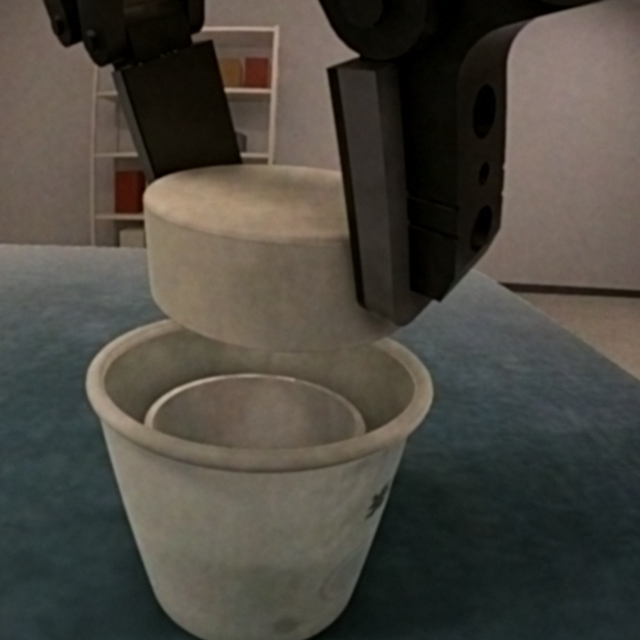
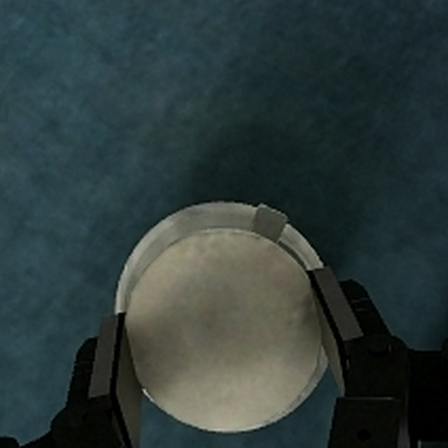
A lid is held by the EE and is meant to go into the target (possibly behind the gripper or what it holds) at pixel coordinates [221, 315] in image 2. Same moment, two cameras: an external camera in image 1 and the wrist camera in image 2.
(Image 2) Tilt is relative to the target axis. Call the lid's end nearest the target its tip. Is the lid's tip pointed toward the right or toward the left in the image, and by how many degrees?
Toward the left, 10°
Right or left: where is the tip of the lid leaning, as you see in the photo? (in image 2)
left
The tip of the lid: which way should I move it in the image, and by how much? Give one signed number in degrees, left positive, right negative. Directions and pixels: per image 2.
-10°
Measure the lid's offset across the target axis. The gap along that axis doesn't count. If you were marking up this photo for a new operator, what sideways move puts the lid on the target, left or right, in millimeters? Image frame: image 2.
Left, 3.2 mm
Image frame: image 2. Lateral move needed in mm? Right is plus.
-3.2 mm
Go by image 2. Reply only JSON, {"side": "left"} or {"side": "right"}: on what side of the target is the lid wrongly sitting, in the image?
{"side": "right"}
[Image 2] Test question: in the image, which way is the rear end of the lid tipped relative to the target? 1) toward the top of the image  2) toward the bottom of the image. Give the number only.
2
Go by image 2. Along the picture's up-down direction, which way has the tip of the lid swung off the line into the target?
Upward
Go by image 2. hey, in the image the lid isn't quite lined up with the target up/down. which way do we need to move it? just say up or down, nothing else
down
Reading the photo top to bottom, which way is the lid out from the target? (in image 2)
Toward the top
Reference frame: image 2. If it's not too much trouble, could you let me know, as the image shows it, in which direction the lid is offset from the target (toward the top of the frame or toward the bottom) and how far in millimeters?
Toward the top of the frame, 3.3 mm
